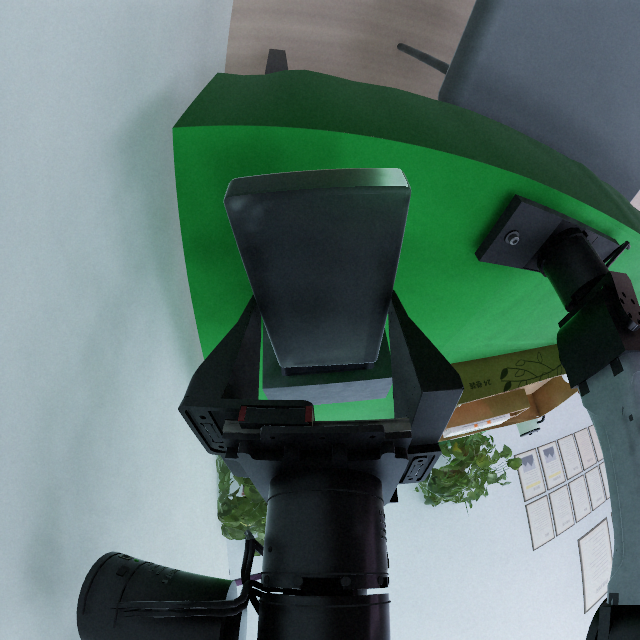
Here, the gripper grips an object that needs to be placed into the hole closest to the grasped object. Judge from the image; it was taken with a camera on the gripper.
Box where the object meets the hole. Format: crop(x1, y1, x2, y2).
crop(110, 70, 470, 430)
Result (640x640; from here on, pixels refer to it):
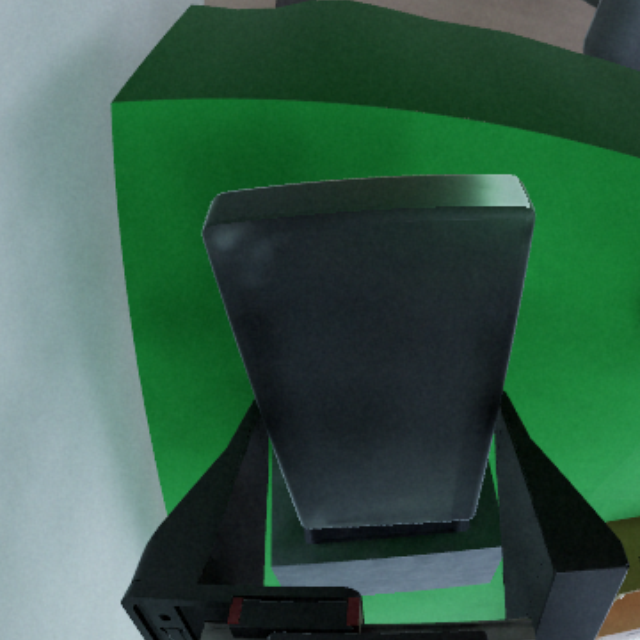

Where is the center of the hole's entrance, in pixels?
(386, 519)

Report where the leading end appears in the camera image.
(387, 509)

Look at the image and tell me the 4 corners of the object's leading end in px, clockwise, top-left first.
(304, 496), (468, 487), (472, 521), (303, 530)

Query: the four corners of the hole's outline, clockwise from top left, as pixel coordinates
(304, 508), (464, 494), (470, 530), (304, 544)

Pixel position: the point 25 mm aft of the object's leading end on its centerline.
(385, 482)

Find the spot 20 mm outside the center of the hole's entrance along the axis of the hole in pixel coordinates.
(386, 501)

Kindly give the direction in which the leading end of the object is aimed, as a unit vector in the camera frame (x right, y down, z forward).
[0.05, 0.55, 0.84]

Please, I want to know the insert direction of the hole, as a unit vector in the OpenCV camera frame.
[0.03, 0.55, 0.84]

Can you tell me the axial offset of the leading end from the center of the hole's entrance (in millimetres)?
18.0

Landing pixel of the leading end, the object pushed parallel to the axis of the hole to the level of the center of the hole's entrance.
(387, 525)

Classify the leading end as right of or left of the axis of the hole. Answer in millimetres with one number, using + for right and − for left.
0.5

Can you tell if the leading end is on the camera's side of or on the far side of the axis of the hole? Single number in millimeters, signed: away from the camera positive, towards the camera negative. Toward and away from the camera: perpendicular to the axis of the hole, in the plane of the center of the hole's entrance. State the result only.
-3.2

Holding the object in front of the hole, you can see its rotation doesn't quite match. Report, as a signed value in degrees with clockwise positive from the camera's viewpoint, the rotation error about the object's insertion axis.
+2 degrees

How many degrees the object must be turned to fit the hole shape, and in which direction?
2° counterclockwise

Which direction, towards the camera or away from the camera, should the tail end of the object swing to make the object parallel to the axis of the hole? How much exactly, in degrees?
0°

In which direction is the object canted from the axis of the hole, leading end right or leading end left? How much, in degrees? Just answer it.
1° right
